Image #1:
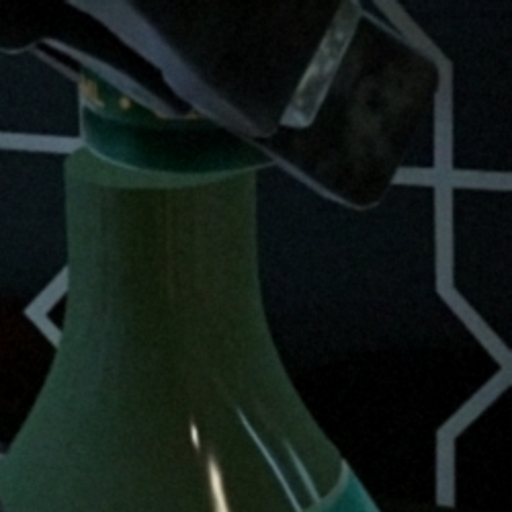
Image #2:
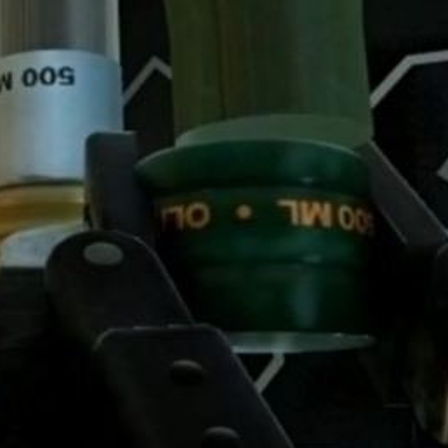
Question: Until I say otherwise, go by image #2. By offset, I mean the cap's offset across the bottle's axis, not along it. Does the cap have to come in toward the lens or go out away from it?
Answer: in
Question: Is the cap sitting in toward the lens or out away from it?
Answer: out
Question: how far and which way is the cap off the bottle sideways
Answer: 3.4 mm left
